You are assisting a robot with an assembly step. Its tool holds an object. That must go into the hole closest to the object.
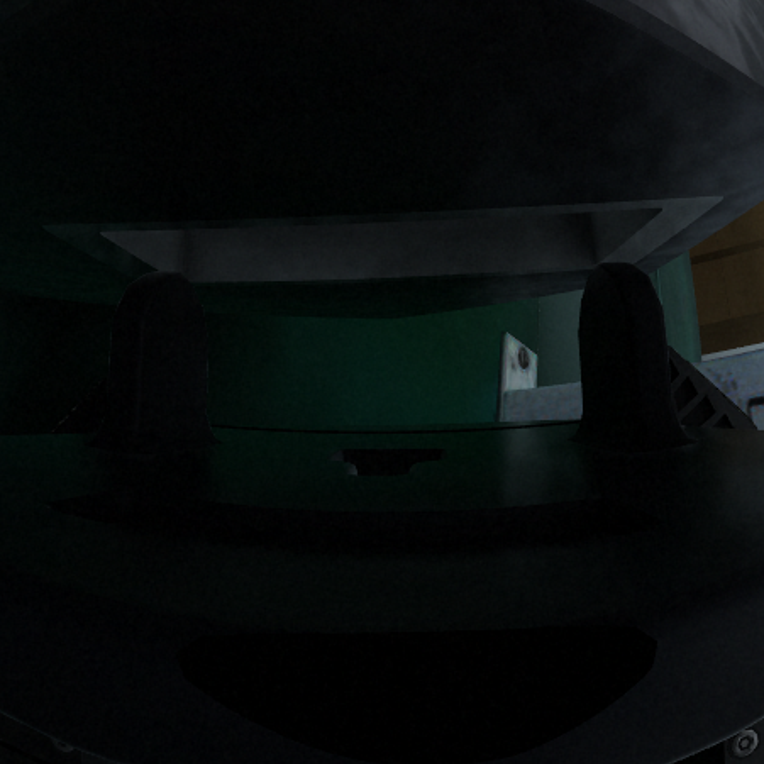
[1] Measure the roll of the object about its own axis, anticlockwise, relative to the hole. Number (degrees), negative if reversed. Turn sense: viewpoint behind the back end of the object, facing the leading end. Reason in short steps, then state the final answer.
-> Across its leading end, its midline runs from (155, 273) to (625, 263)
Matched to the hole, that would run from (153, 271) to (623, 265)
So it's rolled about 1° anticlockwise
Answer: 1

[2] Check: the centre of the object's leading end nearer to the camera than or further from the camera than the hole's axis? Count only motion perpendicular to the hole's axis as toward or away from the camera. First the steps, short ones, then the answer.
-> Leading end at (384, 273), hole at (381, 255)
Gap along the axis ≈ 3.4 mm
Pushed straight in, it lands at (383, 248)
Its miss has a component of 6.9 px nearer to the camera
Scale that way ≈ 2.05 px/mm
Offset = 6.9 / 2.05 = 3.4 mm
Answer: nearer

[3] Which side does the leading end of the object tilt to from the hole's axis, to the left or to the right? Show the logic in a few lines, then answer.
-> Leading end at (384, 273)
20 mm back along its center line: (386, 433)
If it were straight, that would be at (391, 433)
The difference has a component of 4.6 px to the left
At about 8.36 px/mm, that's 4.6 / 8.36 = 0.6 mm
Its back end leans asin(0.6 / 20) = 2° that way, so its leading end points to the right
Answer: right

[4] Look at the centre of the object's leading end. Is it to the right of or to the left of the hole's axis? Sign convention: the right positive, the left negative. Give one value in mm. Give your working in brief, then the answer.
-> Leading end at (384, 273), hole at (381, 255)
Gap along the axis ≈ 3.4 mm
Pushed straight in, it lands at (383, 248)
Its miss has a component of 2.7 px to the right
Scale that way ≈ 7.64 px/mm
Offset = 2.7 / 7.64 = 0.4 mm
Answer: 0.4

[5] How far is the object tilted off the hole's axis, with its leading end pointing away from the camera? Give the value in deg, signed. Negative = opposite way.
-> 0

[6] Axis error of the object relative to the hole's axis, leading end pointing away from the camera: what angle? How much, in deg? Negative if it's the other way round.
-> 0
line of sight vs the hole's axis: 75°
